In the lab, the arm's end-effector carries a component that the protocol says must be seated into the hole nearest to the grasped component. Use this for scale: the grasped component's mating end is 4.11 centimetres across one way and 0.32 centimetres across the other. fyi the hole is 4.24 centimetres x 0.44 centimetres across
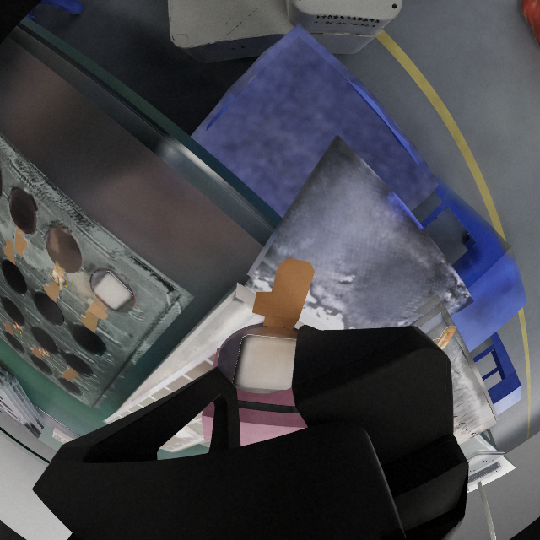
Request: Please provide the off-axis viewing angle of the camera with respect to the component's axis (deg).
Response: 37

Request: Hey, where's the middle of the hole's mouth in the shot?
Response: (258, 406)

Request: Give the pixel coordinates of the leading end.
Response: (258, 391)

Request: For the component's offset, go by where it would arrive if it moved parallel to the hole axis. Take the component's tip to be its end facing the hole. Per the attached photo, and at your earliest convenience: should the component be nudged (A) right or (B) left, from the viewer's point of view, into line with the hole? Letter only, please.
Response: A

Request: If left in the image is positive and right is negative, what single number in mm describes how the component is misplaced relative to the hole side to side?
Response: +1.5 mm

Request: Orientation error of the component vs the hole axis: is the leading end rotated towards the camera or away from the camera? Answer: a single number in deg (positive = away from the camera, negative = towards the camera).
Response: -5

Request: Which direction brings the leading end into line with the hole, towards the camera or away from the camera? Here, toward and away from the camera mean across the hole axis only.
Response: away

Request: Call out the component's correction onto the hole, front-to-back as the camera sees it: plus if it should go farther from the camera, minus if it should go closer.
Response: +6.8 mm

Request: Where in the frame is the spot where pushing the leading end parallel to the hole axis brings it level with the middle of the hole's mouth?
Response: (252, 415)

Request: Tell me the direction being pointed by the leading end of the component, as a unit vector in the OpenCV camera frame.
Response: [-0.19, 0.87, 0.45]

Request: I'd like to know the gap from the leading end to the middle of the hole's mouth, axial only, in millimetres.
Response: 26.8

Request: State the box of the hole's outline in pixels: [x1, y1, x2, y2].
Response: [221, 397, 294, 412]

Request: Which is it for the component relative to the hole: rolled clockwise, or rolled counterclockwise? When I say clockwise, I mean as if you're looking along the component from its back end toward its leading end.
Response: counterclockwise

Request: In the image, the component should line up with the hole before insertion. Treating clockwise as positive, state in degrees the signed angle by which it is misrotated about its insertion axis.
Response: -7°
